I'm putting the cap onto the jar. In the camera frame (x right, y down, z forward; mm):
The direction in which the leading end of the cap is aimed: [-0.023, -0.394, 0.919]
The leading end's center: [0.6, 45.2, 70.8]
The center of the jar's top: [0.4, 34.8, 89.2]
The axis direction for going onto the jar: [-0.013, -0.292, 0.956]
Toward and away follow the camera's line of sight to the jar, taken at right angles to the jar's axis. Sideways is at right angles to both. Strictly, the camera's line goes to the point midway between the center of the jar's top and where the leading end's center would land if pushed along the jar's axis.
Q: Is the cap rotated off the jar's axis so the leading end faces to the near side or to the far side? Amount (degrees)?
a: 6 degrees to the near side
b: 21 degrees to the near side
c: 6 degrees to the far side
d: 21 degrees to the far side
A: a
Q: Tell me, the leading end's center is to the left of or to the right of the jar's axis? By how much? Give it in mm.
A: left, 0.2 mm
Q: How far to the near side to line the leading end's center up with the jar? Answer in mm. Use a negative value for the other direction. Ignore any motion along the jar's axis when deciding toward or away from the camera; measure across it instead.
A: +4.5
